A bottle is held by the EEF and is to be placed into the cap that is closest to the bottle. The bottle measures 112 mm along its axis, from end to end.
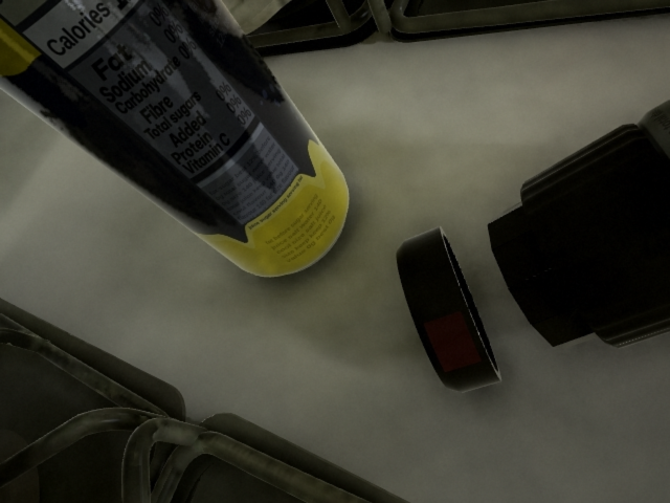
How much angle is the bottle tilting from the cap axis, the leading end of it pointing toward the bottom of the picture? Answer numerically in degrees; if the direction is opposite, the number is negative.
+5
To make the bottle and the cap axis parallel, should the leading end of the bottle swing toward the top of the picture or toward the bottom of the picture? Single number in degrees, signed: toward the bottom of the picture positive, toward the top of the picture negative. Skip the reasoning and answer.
-5
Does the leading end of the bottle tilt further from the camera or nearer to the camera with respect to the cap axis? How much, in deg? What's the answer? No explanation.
Further, 19°
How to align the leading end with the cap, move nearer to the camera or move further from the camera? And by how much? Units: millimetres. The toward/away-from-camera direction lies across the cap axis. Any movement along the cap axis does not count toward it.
Can't tell exactly from this view: somewhere between 5 mm nearer and 17 mm further. A closer look or another angle would help.
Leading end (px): [528, 280]
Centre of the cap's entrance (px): [470, 300]
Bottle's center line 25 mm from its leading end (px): [635, 231]
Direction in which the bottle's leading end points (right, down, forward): [-0.71, 0.45, 0.54]
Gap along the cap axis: 15 mm
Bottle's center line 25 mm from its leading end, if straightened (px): [636, 242]
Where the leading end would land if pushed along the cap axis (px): [469, 300]
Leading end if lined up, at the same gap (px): [528, 280]
